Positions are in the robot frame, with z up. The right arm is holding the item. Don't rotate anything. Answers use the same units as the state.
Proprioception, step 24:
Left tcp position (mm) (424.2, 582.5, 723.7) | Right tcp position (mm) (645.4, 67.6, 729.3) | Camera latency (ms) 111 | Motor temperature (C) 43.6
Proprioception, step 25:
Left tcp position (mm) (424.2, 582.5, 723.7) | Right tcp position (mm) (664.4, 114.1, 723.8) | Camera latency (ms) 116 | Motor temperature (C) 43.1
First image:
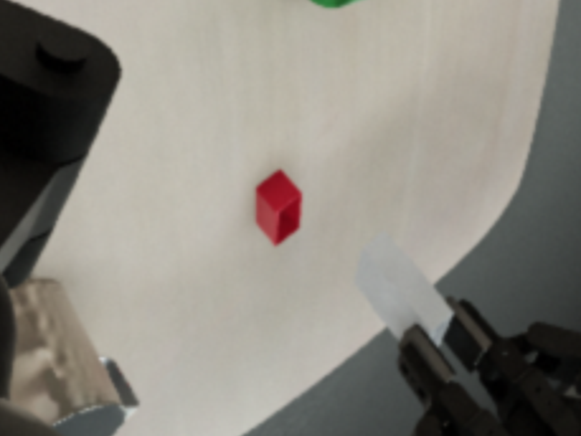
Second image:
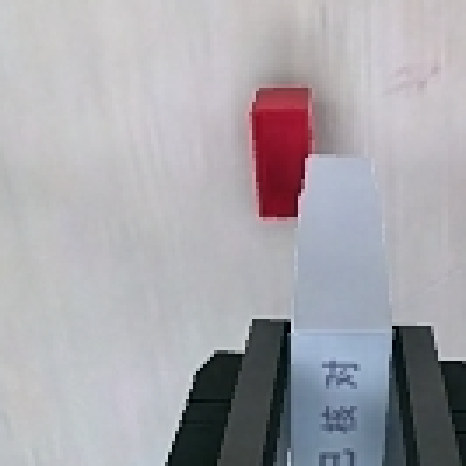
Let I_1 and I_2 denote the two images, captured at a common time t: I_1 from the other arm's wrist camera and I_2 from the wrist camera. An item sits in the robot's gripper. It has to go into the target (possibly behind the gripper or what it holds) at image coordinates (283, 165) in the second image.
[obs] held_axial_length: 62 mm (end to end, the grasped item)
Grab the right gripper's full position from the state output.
(664.4, 114.1, 723.8)
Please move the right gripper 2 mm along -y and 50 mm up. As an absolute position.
(664.4, 112.1, 773.8)
